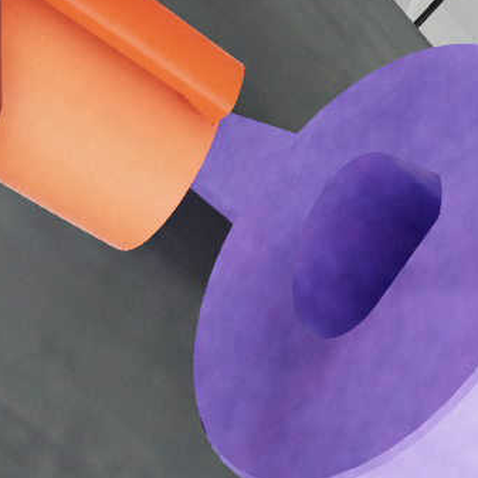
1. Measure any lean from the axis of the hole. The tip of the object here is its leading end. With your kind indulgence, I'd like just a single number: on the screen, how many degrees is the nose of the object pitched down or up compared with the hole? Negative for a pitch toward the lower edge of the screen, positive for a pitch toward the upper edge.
+2°

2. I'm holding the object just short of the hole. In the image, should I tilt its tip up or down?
Down

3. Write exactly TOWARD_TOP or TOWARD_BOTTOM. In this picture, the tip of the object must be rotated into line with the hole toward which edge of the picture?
TOWARD_BOTTOM

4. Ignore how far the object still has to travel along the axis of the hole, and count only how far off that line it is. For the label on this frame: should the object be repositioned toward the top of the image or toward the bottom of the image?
Top

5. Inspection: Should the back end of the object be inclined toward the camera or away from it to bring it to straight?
The back end should be inclined 3° toward the camera.

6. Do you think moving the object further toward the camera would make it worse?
Yes
